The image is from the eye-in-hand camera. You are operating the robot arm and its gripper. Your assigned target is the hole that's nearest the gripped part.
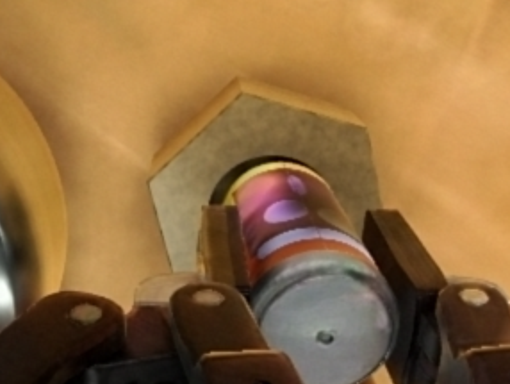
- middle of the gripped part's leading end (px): (278, 214)
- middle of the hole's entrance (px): (271, 216)
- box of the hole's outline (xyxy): [207, 155, 335, 275]
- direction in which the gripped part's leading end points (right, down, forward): [-0.03, -0.28, 0.96]
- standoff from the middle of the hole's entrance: 1 mm
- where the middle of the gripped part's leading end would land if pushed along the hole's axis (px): (278, 213)
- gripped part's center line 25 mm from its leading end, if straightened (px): (289, 250)
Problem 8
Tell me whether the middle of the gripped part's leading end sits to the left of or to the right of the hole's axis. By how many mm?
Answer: 2 mm right
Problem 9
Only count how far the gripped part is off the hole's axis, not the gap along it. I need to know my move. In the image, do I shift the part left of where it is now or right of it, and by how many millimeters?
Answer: Left of it, 2 mm
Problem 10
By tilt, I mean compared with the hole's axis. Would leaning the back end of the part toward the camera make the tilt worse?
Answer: No
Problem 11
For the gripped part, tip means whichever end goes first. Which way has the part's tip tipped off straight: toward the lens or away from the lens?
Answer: Toward the lens, by 6°.
